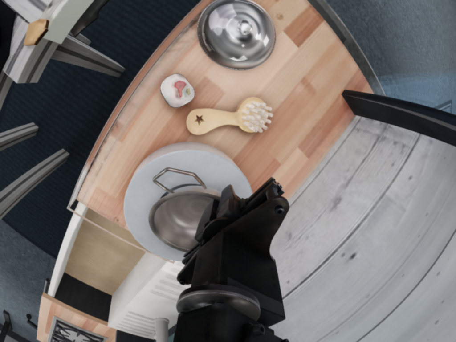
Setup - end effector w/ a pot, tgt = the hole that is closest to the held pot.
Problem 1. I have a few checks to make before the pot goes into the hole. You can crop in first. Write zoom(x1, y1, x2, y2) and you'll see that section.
zoom(110, 130, 270, 290)
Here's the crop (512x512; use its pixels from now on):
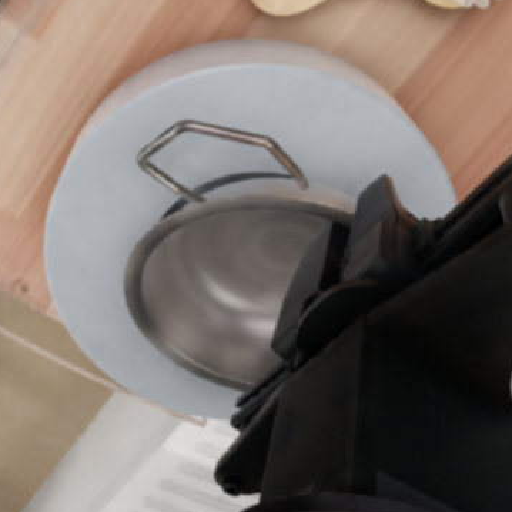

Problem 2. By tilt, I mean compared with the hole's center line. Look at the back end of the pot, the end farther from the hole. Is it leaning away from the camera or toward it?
Away

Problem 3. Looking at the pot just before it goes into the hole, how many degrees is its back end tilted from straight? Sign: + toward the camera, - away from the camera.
-12.9°

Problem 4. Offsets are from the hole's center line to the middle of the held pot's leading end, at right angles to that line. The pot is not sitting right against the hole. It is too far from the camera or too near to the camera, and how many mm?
Too near to the camera, by 13 mm.

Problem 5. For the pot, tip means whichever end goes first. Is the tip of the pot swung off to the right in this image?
Yes.

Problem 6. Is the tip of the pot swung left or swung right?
It's swung right.

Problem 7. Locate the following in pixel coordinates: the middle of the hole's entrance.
(256, 272)

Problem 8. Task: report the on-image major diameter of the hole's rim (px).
221 px

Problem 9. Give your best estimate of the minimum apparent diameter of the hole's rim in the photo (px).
184 px

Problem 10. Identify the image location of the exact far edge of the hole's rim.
(274, 355)

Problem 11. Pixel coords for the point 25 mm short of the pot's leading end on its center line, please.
(280, 304)

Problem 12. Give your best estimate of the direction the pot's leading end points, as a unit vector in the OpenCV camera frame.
[-0.02, -0.58, 0.81]

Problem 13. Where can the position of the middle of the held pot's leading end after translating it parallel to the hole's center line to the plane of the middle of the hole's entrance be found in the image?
(284, 236)

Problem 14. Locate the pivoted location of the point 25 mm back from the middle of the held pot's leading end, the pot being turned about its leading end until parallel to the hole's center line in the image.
(297, 289)
